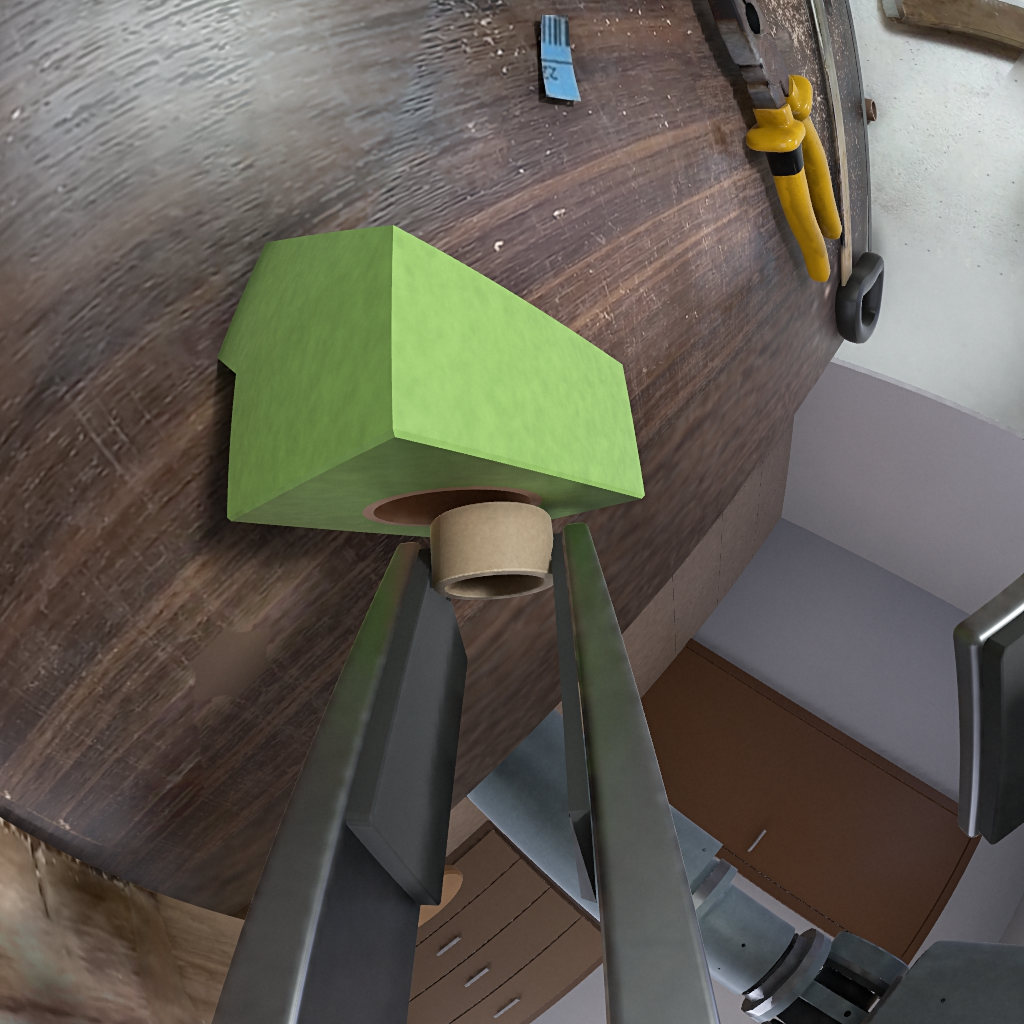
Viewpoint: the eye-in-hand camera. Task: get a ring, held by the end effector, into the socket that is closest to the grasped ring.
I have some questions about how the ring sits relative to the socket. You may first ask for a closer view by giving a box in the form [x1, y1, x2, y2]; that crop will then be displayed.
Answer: [320, 400, 660, 740]
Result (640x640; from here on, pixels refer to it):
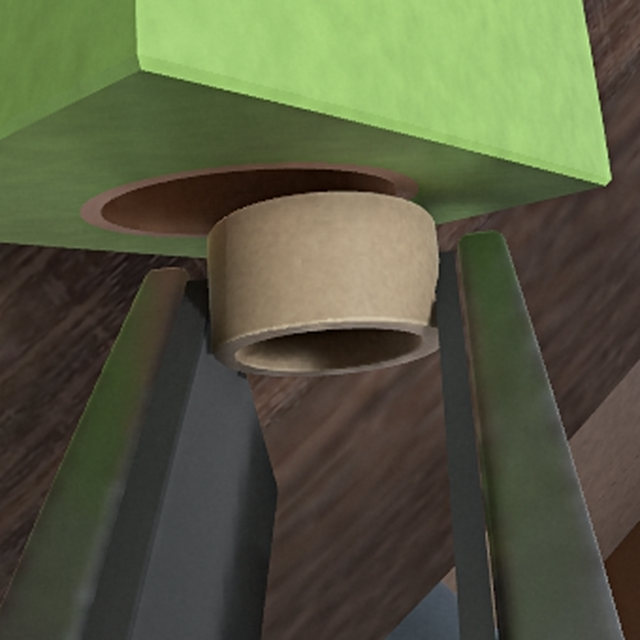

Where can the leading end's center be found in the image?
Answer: (320, 233)

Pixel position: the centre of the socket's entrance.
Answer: (249, 206)

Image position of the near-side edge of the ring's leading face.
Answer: (321, 190)

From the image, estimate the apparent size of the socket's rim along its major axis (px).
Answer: 298 px

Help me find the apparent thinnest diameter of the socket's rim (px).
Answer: 62 px

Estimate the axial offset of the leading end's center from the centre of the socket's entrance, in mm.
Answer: 2.2 mm

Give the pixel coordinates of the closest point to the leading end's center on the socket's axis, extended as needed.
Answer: (251, 231)

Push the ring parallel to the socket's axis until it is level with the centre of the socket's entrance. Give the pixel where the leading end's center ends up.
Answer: (318, 209)

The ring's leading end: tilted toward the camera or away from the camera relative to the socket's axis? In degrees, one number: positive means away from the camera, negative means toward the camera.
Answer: 10

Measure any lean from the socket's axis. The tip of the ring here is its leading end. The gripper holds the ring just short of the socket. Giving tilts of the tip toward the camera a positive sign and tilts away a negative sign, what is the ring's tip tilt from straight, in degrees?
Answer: -10°

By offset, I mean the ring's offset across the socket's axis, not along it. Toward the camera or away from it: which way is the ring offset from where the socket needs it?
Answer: Away

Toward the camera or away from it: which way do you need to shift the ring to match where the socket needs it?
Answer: Toward
